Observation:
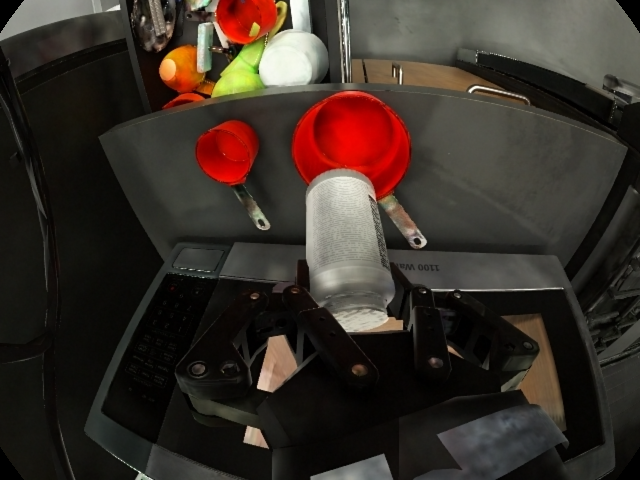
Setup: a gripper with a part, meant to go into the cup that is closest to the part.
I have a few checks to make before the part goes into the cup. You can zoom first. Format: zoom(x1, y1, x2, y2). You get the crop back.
zoom(190, 90, 520, 420)
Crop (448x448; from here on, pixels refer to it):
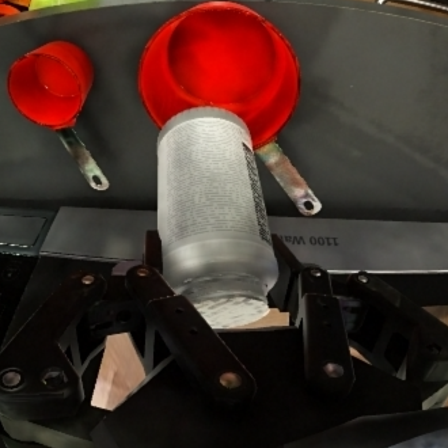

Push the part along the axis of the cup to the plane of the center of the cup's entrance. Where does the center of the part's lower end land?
(205, 127)

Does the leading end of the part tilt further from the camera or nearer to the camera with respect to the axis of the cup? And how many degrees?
10° nearer

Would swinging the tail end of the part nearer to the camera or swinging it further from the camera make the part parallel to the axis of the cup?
Nearer

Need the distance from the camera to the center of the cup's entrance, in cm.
20.3 cm

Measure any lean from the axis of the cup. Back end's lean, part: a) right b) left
a

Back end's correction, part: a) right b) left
b

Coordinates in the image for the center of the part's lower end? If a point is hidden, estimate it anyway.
(203, 139)

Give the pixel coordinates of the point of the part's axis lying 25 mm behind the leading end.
(207, 172)

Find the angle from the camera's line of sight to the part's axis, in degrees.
44

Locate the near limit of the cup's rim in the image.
(227, 10)

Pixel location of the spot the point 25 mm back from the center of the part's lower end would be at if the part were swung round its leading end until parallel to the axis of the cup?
(200, 165)

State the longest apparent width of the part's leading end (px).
88

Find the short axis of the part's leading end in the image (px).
63

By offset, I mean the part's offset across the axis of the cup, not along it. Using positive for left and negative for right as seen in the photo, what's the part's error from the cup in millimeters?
+5.8 mm

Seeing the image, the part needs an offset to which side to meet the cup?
The right

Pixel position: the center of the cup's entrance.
(219, 87)

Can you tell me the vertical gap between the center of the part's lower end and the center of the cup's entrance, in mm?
13.4

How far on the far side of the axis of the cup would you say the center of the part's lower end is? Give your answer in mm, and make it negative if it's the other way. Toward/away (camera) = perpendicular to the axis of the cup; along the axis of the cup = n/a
27.2

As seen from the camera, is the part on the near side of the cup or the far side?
far

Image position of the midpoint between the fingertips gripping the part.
(210, 247)
